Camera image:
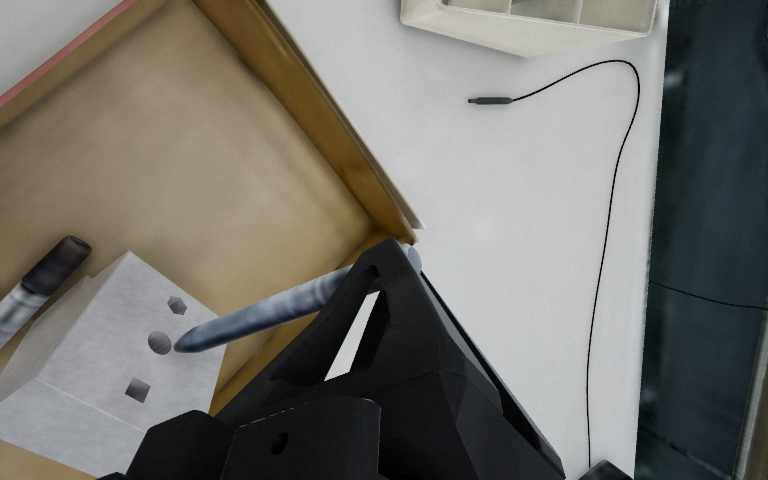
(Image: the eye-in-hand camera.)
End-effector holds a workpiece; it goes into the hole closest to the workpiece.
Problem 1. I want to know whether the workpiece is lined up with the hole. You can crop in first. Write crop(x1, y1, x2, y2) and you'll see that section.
crop(110, 250, 260, 400)
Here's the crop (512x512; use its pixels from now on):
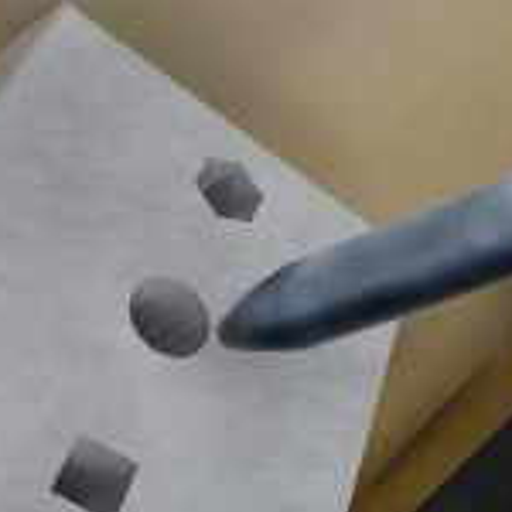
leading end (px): (236, 329)
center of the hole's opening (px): (170, 316)
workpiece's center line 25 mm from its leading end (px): (331, 294)
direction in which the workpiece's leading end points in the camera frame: [-0.81, 0.34, 0.48]
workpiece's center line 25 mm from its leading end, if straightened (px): (352, 251)
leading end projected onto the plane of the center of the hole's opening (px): (195, 356)
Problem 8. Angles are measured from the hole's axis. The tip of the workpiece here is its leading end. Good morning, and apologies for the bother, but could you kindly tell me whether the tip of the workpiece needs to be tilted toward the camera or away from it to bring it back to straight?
Toward
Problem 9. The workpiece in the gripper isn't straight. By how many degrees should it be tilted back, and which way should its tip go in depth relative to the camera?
18°, tip toward the camera
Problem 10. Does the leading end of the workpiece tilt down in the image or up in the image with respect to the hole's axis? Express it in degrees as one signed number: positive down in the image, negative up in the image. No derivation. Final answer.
-8
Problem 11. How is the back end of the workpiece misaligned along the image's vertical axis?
Tilted down
